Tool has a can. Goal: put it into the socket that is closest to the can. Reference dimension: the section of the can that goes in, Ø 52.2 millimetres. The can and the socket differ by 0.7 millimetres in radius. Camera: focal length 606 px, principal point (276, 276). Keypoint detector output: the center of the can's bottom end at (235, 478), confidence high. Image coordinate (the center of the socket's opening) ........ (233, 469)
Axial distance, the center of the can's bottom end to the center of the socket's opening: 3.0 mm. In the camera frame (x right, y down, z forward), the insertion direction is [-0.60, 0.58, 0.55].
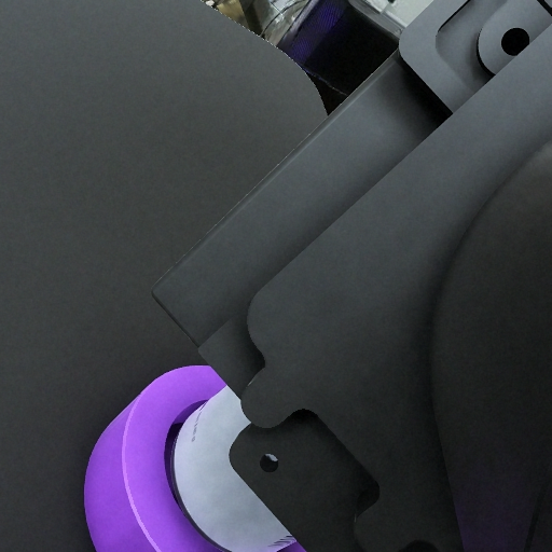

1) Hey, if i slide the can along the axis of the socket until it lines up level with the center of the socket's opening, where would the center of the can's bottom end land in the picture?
(230, 481)
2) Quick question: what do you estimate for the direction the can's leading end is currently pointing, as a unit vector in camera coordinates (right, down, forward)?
[-0.61, 0.57, 0.55]
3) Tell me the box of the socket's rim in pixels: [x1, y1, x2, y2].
[164, 399, 294, 550]
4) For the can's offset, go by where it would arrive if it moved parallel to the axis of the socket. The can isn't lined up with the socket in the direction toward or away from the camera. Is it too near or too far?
Too near
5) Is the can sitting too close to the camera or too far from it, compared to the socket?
Too close
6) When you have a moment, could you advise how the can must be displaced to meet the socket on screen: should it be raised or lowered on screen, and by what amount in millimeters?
Raised, 3 mm
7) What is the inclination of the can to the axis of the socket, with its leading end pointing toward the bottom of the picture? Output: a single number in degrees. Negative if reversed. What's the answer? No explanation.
-1
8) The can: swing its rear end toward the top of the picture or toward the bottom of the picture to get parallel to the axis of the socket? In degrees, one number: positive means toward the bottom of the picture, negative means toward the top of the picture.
-1
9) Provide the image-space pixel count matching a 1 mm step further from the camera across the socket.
2.2
